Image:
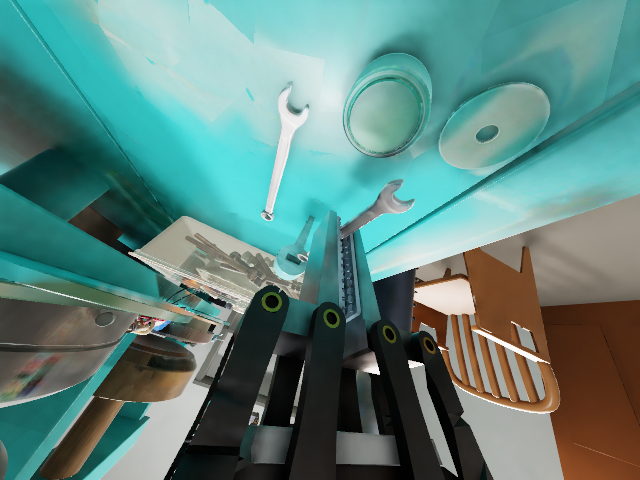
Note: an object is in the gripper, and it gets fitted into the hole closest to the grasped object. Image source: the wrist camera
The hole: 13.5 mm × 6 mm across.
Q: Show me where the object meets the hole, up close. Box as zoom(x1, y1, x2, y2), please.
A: zoom(250, 200, 350, 300)
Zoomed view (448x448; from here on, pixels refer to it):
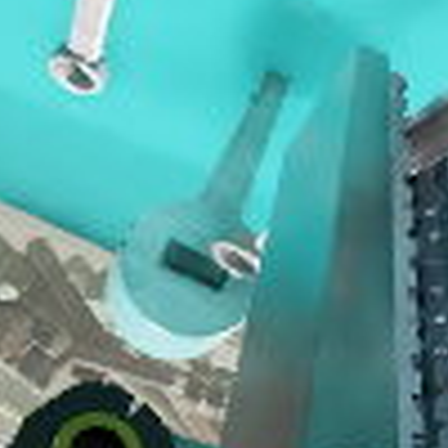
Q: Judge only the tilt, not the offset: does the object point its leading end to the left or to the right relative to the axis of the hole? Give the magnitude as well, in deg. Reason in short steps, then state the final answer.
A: Leading end at (231, 260)
50 mm back along its center line: (344, 180)
If it were straight, that would be at (322, 158)
The difference has a component of 22.6 px to the right
At about 6.47 px/mm, that's 22.6 / 6.47 = 3.5 mm
Its tail end leans asin(3.5 / 50) = 4° that way, so its leading end points to the left
Final answer: left, 4°
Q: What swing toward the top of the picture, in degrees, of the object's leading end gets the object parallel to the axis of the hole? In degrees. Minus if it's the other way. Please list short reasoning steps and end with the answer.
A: Leading end at (231, 260)
50 mm back along its center line: (344, 180)
If it were straight, that would be at (322, 158)
The difference has a component of 18.8 px toward the bottom of the picture
At about 6.25 px/mm, that's 18.8 / 6.25 = 3.0 mm
Its tail end leans asin(3.0 / 50) = 3° that way, so its leading end points toward the top of the picture
Final answer: -3
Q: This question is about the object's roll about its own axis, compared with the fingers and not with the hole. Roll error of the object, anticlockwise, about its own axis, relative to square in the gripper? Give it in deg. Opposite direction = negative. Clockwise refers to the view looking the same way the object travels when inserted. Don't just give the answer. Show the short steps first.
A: Across its leading end, its midline runs from (215, 248) to (247, 273)
Square in the fingers, that would run from (212, 254) to (249, 267)
So it's rolled about 18° clockwise
Final answer: -18
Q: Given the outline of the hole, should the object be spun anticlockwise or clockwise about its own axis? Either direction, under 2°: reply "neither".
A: anticlockwise
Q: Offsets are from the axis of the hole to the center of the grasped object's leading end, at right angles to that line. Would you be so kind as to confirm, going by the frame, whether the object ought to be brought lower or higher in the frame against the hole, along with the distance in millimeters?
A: Lower, 1.4 mm
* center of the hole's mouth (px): (194, 265)
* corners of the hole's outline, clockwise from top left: (169, 237), (231, 267), (220, 294), (156, 264)
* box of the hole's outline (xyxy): [156, 237, 231, 294]
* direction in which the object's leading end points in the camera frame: [-0.41, 0.32, 0.85]
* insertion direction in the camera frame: [-0.35, 0.38, 0.86]
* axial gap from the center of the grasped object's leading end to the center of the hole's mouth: 1.3 mm
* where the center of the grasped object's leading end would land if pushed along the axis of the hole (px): (229, 262)
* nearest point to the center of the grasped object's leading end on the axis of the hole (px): (196, 263)
